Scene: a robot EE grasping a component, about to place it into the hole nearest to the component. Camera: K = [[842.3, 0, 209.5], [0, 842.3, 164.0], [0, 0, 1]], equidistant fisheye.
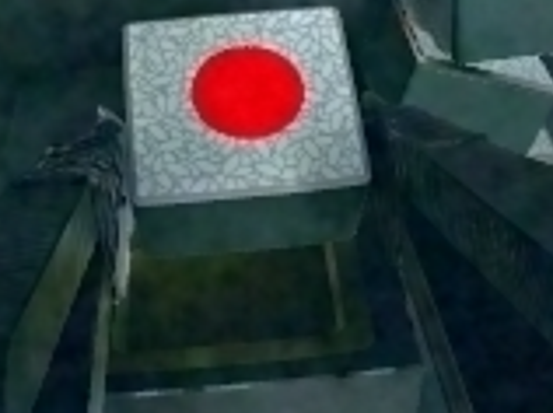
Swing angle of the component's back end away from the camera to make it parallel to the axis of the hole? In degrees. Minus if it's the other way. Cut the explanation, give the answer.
+19
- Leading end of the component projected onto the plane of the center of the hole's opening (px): (245, 218)
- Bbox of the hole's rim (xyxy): [111, 182, 350, 353]
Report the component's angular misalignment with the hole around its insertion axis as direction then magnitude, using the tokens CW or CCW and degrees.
CCW 2
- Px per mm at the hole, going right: 5.4
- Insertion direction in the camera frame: [0.09, 0.77, 0.63]
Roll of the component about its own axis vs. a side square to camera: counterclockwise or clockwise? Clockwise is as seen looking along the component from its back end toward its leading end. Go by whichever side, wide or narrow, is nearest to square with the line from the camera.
Counterclockwise
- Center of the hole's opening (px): (225, 261)
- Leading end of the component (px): (240, 164)
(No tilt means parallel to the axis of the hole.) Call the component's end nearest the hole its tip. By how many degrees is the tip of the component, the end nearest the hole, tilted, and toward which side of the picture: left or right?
4° to the left
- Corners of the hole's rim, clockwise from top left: (120, 201), (320, 182), (350, 332), (111, 353)
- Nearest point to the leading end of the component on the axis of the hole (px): (219, 207)
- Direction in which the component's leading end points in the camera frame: [0.01, 0.53, 0.85]
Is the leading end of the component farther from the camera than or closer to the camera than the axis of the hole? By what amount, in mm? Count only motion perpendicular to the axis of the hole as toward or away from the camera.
Farther, 11 mm
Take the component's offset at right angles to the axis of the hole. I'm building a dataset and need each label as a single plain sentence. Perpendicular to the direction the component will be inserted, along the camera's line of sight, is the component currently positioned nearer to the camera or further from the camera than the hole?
It is positioned further from the camera.
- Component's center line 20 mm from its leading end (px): (242, 99)
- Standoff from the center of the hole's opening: 13 mm
